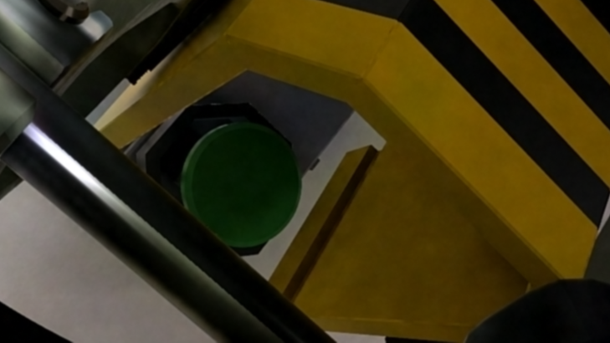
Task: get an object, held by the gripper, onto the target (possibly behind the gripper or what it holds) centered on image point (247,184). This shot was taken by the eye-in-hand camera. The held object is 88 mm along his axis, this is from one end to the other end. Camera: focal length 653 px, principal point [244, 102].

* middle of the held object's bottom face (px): [229, 160]
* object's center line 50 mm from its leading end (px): [357, 110]
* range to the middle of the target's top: 16.8 cm
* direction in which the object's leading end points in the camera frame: [-0.46, 0.25, 0.85]
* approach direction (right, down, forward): [-0.32, 0.06, 0.94]
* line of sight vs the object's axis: 28.5°
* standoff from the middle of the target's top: 1.0 cm
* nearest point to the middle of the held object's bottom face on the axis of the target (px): [260, 187]
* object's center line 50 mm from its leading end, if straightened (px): [320, 167]
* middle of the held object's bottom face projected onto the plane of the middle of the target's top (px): [217, 160]
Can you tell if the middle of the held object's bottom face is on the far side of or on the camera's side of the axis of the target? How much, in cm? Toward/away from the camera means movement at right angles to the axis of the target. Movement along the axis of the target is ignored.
camera's side, 0.9 cm
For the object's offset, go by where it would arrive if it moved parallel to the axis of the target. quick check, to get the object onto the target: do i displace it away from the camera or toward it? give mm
away from the camera, 9 mm
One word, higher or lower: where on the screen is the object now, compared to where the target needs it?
higher
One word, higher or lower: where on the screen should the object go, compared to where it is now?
lower
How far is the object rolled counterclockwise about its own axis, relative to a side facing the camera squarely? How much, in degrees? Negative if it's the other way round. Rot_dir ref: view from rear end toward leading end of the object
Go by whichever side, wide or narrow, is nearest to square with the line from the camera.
29.5
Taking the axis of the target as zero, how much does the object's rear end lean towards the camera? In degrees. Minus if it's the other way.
-7.8
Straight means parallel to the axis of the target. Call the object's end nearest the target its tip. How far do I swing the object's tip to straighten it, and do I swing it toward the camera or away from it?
7.8°, away from the camera
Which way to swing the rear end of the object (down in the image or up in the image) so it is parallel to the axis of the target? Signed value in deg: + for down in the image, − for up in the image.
12.2
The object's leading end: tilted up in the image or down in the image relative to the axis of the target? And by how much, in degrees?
down, 12.2°
